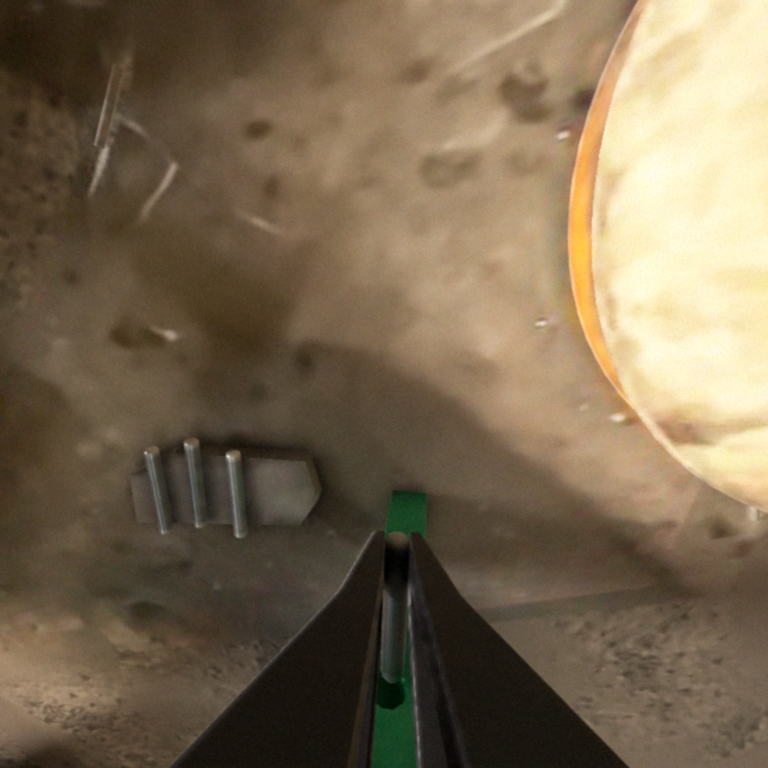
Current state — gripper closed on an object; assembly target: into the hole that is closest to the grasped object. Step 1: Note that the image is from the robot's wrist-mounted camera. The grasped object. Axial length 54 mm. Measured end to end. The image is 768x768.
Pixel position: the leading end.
(392, 673)

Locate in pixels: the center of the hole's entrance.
(388, 688)

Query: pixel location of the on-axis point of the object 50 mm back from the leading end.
(396, 550)

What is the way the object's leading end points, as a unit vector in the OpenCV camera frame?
[-0.02, 0.94, 0.34]

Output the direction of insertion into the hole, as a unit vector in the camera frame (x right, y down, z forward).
[-0.03, 0.95, 0.32]

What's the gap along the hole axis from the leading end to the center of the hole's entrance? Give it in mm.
2.3 mm

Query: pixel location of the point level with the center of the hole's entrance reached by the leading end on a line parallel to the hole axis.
(392, 678)

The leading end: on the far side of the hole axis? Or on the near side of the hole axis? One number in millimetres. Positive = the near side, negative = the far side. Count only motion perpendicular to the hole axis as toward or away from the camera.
-3.1

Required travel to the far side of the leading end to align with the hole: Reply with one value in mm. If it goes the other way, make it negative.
-3.1

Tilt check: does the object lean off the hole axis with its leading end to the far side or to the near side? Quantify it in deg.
far side, 1 degree

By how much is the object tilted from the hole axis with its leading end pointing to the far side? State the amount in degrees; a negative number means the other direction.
1

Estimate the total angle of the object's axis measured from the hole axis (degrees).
1 degree
